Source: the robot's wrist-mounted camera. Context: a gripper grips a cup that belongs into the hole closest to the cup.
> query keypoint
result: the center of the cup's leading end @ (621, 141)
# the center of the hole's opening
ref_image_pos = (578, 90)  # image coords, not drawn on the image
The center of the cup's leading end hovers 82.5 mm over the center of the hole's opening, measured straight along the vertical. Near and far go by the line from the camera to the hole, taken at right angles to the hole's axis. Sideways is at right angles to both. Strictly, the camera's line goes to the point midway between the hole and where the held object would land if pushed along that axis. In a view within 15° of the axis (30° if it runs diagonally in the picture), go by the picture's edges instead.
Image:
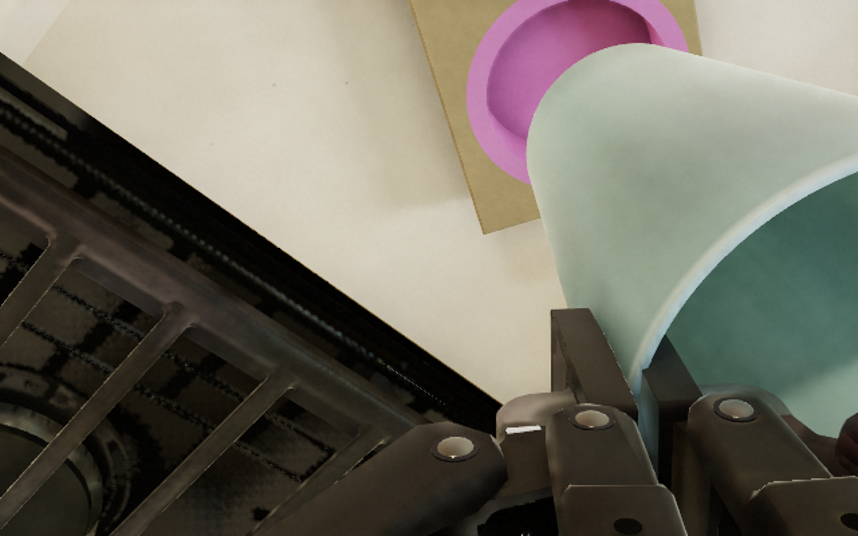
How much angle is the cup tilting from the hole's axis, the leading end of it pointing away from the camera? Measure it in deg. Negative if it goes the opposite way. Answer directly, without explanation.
2.8
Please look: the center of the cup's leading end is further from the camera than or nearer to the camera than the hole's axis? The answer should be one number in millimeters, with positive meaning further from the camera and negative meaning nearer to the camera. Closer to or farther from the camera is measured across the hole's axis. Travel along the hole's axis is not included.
-19.0
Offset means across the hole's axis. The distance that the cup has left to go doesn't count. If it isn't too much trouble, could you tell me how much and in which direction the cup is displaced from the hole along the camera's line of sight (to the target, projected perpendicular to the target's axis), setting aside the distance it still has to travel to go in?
19.0 mm toward the camera
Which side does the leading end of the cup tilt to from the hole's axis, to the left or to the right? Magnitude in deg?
left, 6.9 degrees
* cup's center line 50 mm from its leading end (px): (692, 210)
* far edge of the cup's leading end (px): (662, 214)
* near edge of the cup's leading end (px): (576, 60)
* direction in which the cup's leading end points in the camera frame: [-0.15, -0.44, 0.88]
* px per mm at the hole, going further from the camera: 2.5
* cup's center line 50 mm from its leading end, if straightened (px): (673, 231)
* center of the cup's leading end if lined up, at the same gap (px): (636, 198)
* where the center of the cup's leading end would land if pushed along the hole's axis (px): (564, 41)
